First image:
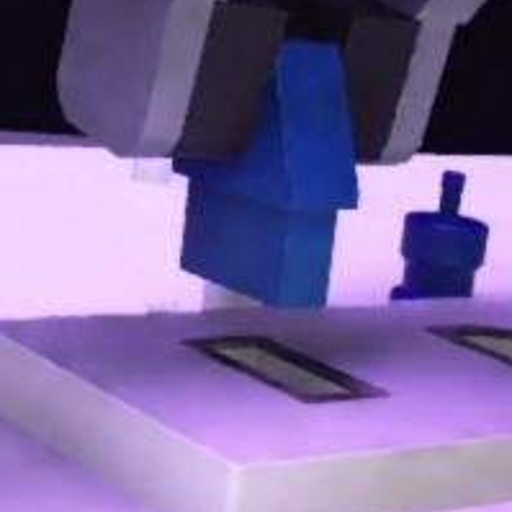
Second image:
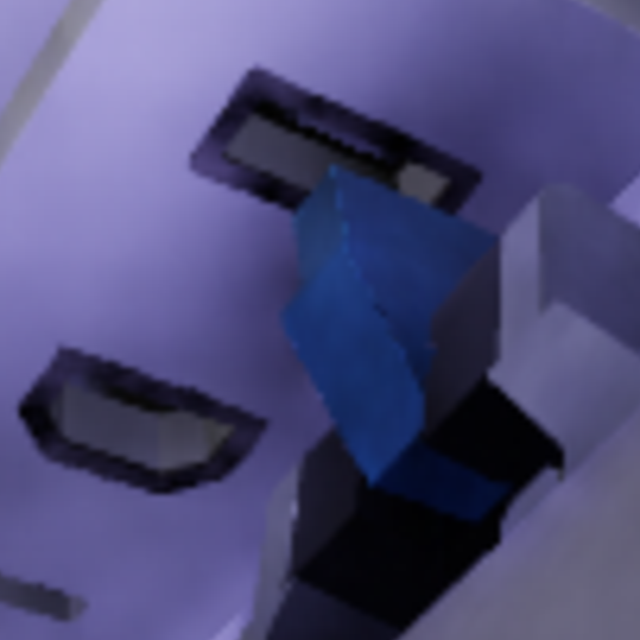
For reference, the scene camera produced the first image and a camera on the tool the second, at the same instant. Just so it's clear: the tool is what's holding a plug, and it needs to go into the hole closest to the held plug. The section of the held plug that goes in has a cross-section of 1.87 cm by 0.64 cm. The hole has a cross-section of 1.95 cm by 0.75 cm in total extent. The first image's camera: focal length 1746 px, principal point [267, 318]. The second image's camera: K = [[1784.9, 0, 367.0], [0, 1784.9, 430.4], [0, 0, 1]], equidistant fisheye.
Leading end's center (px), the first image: [250, 287]
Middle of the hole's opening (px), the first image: [281, 366]
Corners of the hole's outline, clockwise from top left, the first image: [202, 344], [256, 341], [365, 390], [309, 395]
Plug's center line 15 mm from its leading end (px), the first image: [266, 149]
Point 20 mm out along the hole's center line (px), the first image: [305, 184]
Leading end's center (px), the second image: [406, 230]
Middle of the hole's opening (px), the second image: [338, 169]
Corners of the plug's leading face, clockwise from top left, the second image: [332, 164], [516, 242], [473, 291], [291, 217]
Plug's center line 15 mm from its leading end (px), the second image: [432, 356]
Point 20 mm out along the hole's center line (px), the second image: [362, 328]
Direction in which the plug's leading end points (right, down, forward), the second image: [-0.12, -0.73, 0.67]
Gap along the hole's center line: 7.8 mm
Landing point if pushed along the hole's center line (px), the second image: [395, 172]
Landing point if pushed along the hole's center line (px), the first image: [241, 356]

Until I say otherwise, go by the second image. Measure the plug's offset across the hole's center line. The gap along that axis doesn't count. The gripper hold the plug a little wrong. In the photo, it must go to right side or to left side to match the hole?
Left side

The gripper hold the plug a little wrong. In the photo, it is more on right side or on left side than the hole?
Right side

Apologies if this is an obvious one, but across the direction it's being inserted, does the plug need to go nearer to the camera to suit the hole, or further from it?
nearer

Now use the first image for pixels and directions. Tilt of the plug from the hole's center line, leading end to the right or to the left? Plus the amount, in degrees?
1 deg right

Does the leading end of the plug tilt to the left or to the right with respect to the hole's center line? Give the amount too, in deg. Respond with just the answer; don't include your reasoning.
1 deg right
